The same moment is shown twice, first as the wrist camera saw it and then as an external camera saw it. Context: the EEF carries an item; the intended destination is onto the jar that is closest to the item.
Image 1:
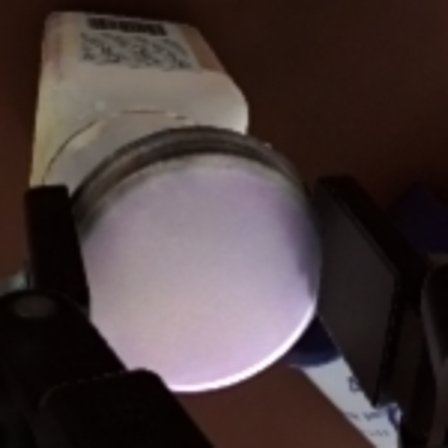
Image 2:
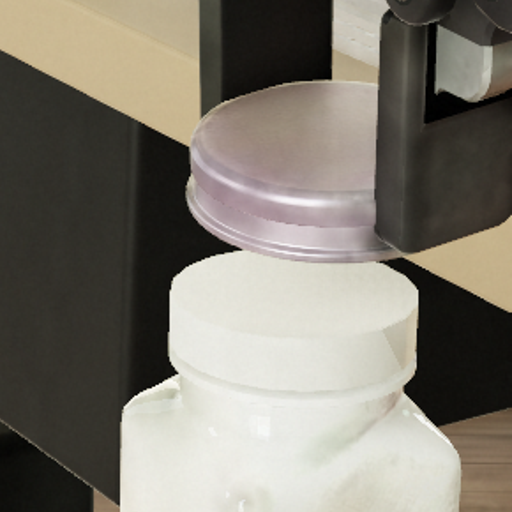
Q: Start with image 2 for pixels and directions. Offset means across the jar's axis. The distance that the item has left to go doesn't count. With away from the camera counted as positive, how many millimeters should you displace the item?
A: 3.1 mm
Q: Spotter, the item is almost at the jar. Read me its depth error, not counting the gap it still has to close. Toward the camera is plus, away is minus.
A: +3.1 mm
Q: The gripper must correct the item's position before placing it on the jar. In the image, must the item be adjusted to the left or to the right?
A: To the left
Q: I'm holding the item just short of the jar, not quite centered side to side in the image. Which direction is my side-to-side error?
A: Rightward.
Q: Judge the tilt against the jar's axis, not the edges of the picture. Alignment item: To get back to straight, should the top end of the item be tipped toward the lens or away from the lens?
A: The top end should be tipped 6° away from the lens.
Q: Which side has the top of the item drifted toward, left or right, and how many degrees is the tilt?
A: Left, 2°
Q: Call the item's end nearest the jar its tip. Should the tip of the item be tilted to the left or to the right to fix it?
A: The tip should be tilted to the left.
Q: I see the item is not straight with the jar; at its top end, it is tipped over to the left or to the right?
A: It is tipped to the left.
